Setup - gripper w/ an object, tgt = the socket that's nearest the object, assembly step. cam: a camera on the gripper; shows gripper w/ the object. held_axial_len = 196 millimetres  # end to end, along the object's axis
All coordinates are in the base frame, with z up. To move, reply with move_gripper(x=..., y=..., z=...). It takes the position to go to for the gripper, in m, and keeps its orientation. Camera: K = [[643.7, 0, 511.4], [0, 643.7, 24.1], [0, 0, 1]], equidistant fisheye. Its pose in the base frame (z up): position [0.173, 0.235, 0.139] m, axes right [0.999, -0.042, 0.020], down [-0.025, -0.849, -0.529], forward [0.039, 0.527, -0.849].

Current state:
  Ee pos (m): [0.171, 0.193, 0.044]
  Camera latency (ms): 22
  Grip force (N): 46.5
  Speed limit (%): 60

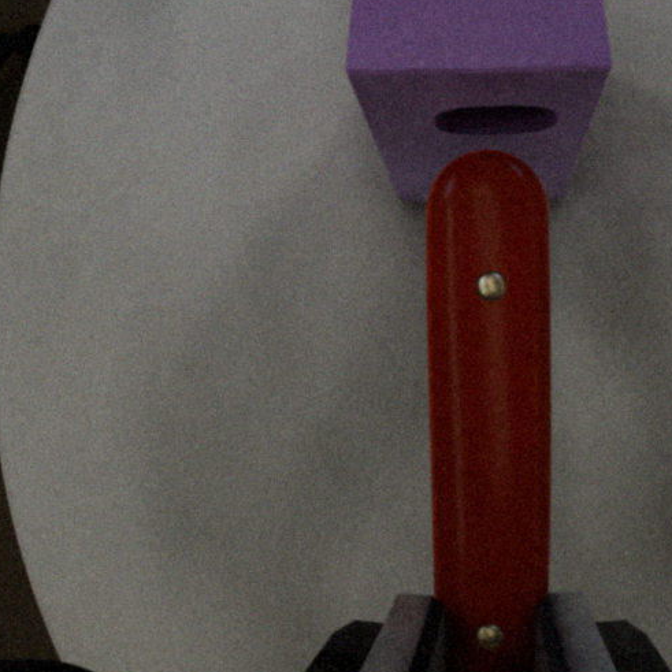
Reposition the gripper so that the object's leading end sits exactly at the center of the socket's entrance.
move_gripper(x=0.173, y=0.200, z=0.039)
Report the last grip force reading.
46.5 N
